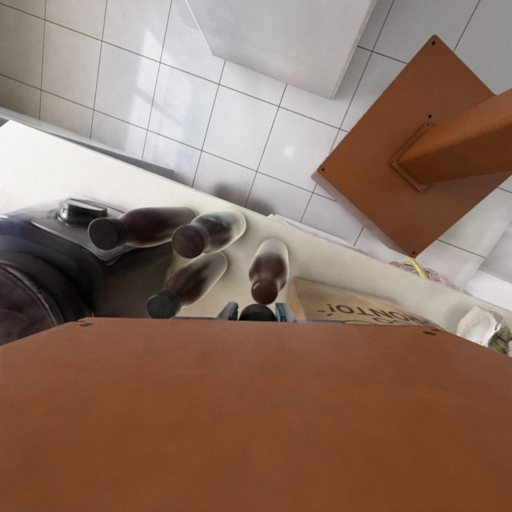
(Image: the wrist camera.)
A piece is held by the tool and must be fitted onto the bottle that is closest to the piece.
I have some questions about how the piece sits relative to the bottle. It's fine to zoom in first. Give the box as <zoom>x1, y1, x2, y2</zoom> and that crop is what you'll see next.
<zoom>210, 270, 310, 370</zoom>
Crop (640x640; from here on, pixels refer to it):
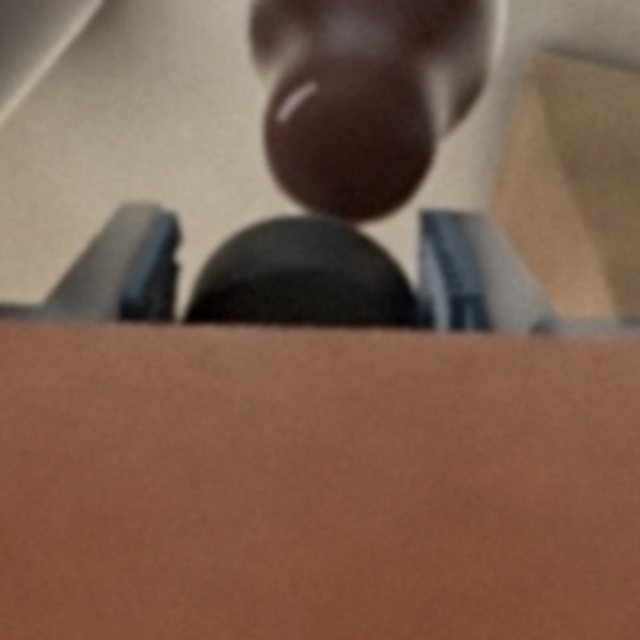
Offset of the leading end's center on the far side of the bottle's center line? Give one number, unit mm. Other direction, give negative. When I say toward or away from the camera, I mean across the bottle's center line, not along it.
+15
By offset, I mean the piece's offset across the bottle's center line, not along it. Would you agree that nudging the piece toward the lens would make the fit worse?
No
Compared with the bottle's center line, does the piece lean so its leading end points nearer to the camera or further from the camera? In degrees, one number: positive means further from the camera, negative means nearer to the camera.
+1.1
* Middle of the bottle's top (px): [345, 157]
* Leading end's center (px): [305, 320]
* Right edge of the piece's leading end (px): [420, 346]
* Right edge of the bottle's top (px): [416, 173]
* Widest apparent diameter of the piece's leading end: 236 px
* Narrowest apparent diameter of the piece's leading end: 210 px
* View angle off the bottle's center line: 25.0°
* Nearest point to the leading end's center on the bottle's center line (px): [331, 224]
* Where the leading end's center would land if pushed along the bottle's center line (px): [321, 243]
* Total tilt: 1.3°
